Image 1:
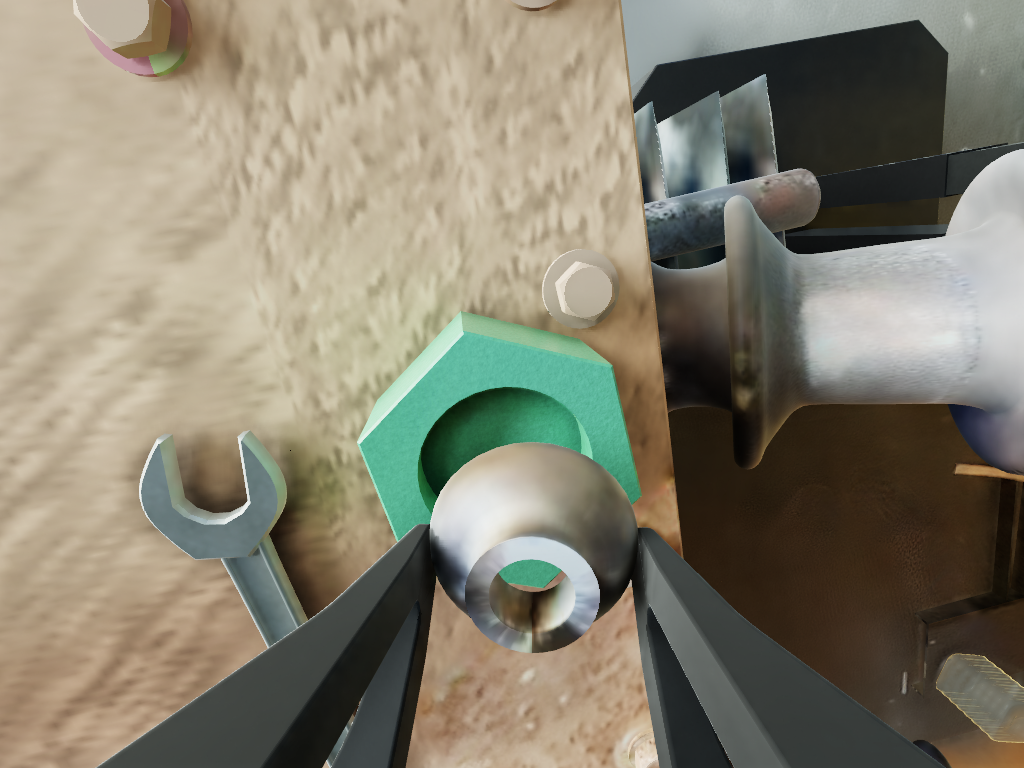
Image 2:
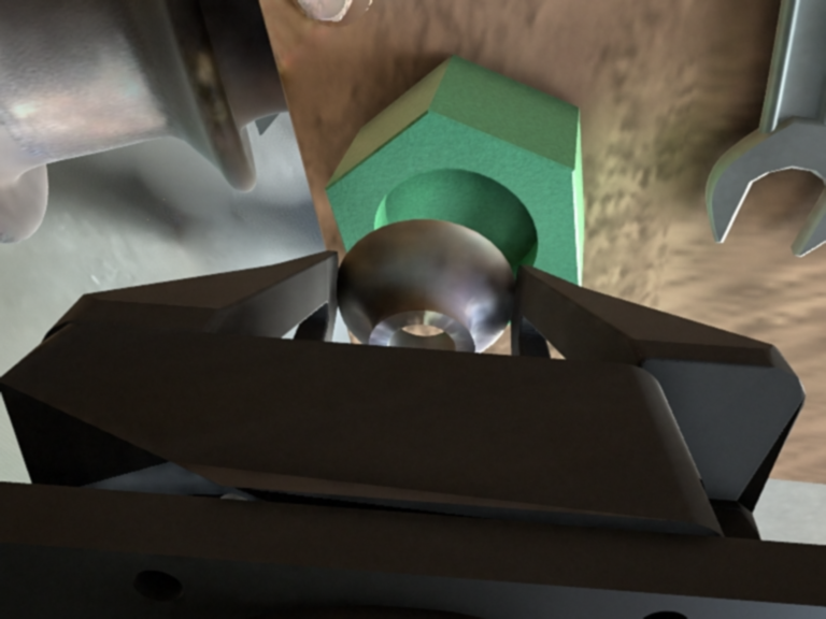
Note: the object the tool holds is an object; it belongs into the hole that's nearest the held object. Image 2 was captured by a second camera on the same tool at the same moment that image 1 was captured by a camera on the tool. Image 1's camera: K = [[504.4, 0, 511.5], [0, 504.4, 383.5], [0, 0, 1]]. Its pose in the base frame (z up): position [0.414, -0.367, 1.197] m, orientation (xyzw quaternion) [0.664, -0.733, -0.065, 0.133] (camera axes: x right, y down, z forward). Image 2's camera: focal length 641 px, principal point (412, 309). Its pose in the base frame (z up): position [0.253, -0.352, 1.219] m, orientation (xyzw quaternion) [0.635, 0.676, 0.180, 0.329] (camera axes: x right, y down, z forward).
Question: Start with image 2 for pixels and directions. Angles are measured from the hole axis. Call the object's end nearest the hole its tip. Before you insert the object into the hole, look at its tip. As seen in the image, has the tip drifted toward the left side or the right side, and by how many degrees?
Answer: The left side, 9 degrees
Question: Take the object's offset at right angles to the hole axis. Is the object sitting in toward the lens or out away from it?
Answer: in
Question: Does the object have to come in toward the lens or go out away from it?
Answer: out
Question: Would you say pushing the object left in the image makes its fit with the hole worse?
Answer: Yes
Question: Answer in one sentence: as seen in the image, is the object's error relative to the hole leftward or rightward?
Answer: Its error is leftward.
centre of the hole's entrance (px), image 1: (506, 471)
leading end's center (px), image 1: (532, 532)
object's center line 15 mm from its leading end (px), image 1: (532, 577)
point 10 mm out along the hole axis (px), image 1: (511, 490)
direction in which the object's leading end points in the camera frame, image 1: [0.05, -0.26, 0.96]
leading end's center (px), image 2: (425, 286)
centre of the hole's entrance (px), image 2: (454, 241)
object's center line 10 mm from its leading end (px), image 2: (423, 315)
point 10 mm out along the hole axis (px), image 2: (447, 264)
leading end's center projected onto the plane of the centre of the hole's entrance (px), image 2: (443, 230)
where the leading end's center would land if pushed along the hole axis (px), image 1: (519, 481)
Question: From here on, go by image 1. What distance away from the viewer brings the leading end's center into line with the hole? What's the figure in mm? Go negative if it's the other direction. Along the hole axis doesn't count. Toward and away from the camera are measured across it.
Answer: -4
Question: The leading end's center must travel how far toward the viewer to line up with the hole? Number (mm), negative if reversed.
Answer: +4
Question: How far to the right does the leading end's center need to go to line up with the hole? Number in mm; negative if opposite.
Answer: -2
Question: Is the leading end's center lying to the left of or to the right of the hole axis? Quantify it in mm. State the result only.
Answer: right, 2 mm
